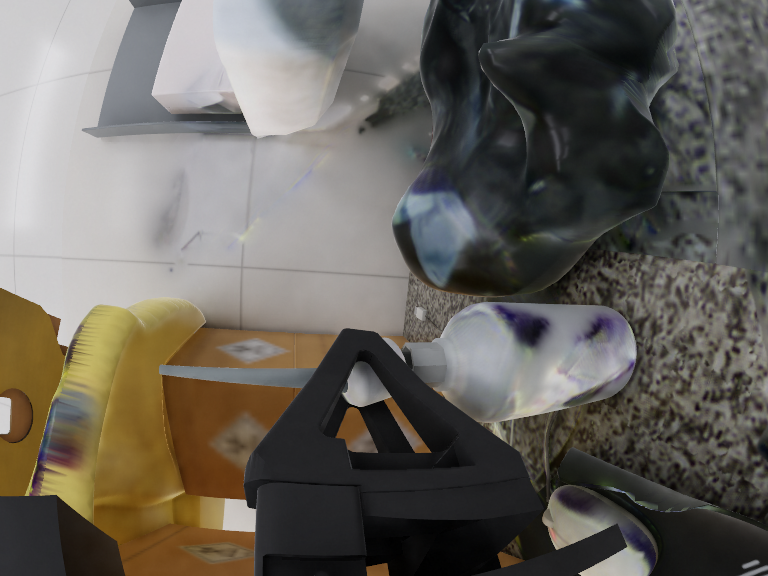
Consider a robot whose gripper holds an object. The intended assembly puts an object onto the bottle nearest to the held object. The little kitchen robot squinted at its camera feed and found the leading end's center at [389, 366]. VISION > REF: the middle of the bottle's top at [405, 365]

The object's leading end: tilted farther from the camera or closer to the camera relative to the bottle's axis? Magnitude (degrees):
farther, 17°
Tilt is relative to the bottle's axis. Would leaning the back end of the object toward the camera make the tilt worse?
Yes
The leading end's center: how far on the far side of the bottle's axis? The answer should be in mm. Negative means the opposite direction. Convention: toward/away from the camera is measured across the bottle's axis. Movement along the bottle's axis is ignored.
0
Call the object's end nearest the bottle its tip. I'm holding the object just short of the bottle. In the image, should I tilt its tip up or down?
Down
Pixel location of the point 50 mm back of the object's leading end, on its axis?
[275, 396]
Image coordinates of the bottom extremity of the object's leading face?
[395, 394]
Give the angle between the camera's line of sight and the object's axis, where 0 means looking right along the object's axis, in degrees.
57°
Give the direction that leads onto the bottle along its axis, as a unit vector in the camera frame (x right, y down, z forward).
[0.96, 0.05, 0.26]
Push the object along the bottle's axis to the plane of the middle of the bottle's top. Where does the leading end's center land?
[405, 366]
